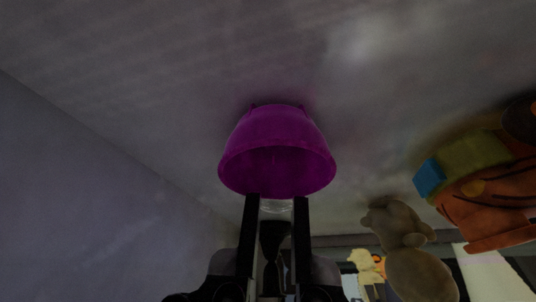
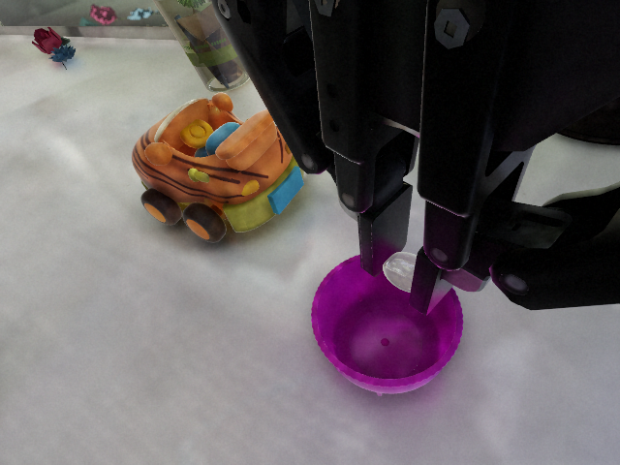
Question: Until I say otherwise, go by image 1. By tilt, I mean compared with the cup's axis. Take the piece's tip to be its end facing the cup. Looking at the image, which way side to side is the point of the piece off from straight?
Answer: Right

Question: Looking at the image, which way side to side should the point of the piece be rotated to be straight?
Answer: Left

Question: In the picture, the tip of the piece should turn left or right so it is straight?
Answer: left

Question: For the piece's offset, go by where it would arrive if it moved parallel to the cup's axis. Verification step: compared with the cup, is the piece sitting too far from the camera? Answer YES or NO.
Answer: YES

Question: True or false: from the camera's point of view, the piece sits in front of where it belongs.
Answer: False

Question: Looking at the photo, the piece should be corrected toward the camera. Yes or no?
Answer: Yes

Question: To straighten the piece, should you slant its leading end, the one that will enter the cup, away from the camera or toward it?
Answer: away

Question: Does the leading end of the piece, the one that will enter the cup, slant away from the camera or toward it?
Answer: toward

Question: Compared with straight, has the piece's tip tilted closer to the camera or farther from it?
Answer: Closer to the camera.
